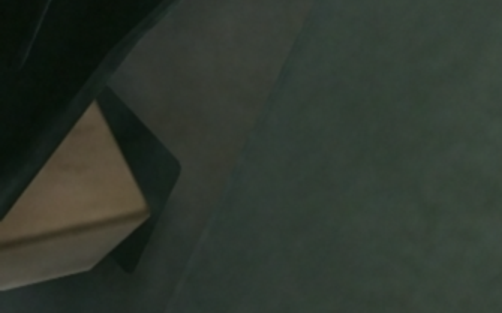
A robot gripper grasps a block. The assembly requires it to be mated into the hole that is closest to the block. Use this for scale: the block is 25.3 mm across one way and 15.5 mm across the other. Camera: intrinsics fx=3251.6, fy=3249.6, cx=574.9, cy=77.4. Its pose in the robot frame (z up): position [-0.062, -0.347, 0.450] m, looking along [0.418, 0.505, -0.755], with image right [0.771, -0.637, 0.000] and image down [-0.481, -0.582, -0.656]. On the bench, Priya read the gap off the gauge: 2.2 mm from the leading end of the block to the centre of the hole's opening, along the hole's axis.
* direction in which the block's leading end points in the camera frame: [0.64, -0.14, 0.76]

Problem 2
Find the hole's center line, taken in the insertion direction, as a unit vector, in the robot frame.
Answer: [0.84, 0.00, -0.54]
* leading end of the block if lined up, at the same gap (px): (82, 157)
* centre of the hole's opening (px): (95, 156)
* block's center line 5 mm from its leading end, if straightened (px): (51, 160)

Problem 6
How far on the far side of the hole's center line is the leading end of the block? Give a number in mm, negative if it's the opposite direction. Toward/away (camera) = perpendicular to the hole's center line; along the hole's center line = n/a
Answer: 0.3
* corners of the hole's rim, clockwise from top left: (61, 36), (183, 166), (130, 278), (11, 146)

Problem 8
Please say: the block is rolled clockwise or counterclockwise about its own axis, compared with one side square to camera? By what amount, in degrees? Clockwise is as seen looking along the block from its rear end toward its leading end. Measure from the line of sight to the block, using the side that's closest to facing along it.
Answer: 22° counterclockwise
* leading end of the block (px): (81, 157)
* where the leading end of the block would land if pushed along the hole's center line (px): (94, 156)

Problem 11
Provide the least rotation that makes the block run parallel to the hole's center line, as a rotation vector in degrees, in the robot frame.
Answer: [-2, 4, -3]

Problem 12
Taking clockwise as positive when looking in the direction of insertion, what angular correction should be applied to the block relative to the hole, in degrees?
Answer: -23°

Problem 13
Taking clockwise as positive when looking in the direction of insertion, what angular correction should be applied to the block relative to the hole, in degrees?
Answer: -23°

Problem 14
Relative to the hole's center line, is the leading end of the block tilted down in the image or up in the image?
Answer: up

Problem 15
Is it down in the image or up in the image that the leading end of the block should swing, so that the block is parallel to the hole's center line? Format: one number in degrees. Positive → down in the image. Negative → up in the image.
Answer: 5
